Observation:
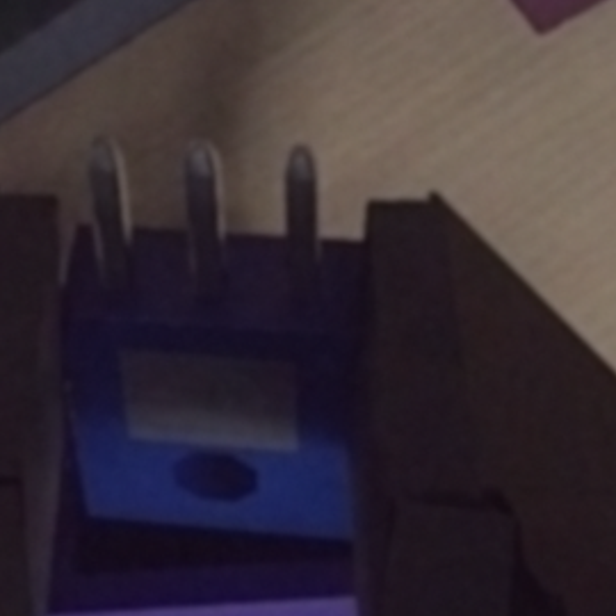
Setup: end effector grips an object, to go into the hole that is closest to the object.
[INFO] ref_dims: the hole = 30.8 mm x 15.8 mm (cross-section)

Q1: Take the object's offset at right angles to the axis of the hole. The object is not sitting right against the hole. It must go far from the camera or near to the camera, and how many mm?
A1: Near to the camera, by 1.9 mm.
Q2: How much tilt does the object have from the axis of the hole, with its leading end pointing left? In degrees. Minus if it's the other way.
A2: -1
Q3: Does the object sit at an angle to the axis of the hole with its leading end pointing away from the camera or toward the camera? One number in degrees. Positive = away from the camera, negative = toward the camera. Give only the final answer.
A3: 8
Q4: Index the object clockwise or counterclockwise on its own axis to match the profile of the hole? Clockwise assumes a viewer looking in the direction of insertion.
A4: Counterclockwise
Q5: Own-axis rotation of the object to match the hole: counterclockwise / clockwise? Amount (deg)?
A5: 12° counterclockwise
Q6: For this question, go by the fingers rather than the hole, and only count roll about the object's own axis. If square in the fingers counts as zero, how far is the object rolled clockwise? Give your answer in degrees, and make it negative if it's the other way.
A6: 6
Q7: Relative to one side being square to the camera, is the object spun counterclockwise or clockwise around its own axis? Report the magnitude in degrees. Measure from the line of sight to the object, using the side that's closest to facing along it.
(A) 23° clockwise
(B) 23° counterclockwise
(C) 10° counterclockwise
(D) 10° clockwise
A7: D
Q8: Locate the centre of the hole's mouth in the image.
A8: (224, 504)
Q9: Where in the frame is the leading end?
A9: (225, 482)
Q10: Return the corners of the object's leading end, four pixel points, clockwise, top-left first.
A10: (103, 426), (364, 448), (355, 542), (86, 517)
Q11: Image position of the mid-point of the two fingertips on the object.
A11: (207, 329)
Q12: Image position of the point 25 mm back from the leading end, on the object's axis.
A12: (214, 325)
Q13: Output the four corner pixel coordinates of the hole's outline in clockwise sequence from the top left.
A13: (66, 456), (372, 435), (394, 555), (70, 575)
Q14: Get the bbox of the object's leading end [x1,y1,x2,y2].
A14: [86, 426, 364, 542]
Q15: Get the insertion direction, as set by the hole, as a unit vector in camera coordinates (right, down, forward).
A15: [0.12, 0.73, 0.67]
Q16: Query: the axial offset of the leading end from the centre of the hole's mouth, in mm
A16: 1.0
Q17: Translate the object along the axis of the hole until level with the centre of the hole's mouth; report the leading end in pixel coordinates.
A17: (225, 489)
